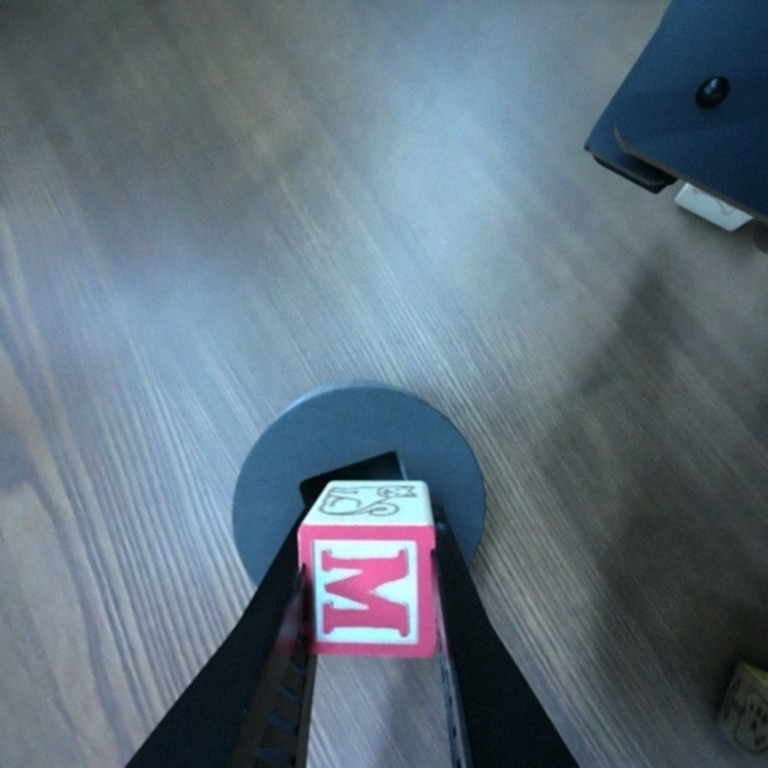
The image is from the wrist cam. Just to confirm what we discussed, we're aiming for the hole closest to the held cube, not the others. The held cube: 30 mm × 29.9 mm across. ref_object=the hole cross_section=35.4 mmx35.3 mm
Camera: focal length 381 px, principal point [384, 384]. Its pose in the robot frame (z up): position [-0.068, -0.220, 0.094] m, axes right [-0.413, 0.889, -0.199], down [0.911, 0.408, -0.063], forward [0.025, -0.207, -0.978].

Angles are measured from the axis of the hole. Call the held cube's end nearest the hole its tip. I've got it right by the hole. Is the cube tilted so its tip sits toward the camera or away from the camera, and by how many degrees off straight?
Tip away from the camera, 3°

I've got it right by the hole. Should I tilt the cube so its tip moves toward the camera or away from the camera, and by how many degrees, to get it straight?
Tip toward the camera, 3°

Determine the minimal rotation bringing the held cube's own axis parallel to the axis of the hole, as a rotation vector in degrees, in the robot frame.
[-10, -3, 1]

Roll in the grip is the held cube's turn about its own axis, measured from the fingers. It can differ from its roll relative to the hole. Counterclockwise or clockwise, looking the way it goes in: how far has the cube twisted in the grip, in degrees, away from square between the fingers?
clockwise, 2 degrees

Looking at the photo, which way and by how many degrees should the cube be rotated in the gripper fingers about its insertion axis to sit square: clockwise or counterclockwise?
counterclockwise, 2°

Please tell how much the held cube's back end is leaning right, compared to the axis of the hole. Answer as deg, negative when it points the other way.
-10

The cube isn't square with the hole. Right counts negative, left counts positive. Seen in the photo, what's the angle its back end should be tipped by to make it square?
-10°

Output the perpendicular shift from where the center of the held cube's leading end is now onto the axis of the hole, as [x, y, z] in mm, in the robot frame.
[3.1, -2.1, 0.8]

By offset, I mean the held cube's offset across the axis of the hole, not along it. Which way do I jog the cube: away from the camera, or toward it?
away

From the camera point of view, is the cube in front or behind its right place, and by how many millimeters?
In front, 1 mm

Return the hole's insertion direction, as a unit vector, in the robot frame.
[0.00, -0.34, -0.94]

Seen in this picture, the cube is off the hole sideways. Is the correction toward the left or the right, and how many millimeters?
Toward the left, 4 mm

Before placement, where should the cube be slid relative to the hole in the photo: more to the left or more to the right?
It should be slid more to the left.

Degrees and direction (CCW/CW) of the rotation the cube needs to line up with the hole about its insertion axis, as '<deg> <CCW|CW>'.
16 CCW

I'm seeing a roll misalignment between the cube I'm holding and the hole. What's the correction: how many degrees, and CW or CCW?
16° CCW

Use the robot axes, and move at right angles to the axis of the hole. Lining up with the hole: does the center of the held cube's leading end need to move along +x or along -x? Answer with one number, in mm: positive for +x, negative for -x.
3
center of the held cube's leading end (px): [378, 530]
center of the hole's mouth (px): [363, 513]
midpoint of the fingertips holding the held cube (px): [374, 515]
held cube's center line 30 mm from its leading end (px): [367, 589]
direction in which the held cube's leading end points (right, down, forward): [0.06, -0.05, 1.00]
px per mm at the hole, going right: 3.0
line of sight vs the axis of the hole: 23°
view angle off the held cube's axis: 24°
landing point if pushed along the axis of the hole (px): [373, 507]
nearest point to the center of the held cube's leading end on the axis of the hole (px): [366, 537]
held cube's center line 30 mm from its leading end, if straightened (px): [391, 593]
